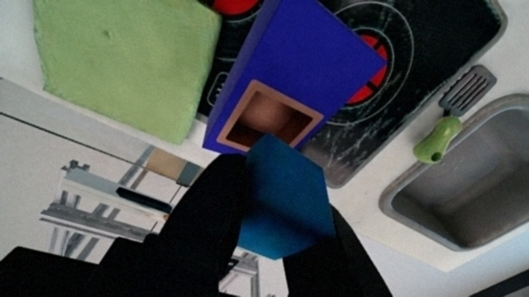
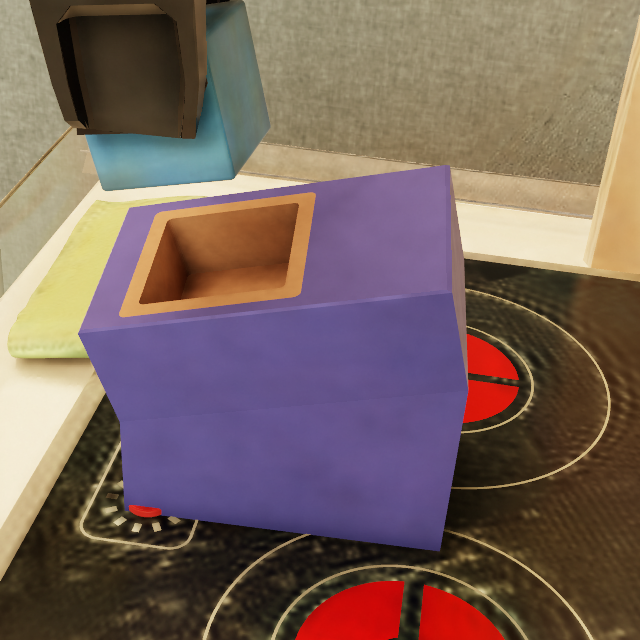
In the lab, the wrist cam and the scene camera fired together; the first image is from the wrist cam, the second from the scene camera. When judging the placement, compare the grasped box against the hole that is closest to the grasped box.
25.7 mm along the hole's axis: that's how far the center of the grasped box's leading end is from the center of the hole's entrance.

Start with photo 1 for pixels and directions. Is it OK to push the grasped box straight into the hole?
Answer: Not yet. Tilt the grasped box's back end 7.5° right and 6.2° away from the camera, pivoting on its leading end. Roll it 6.2° counterclockwise, as seen from its back end. Then slide it straight in.
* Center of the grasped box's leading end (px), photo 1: x=273, y=169
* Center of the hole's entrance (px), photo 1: x=268, y=129
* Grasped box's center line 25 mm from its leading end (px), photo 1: x=269, y=224
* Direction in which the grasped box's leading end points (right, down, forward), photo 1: [0.08, -0.67, 0.74]
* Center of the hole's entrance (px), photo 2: x=222, y=251
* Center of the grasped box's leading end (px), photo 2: x=190, y=159
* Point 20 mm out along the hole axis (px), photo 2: x=198, y=180
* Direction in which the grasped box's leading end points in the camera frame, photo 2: [0.18, 0.85, 0.49]
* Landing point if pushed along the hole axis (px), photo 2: x=221, y=252
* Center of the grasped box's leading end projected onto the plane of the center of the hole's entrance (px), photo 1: x=269, y=129

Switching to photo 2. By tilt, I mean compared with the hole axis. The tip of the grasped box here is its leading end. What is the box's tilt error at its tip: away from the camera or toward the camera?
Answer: The tip is off by 9.0° toward the camera.

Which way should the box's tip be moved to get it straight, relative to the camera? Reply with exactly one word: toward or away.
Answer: away
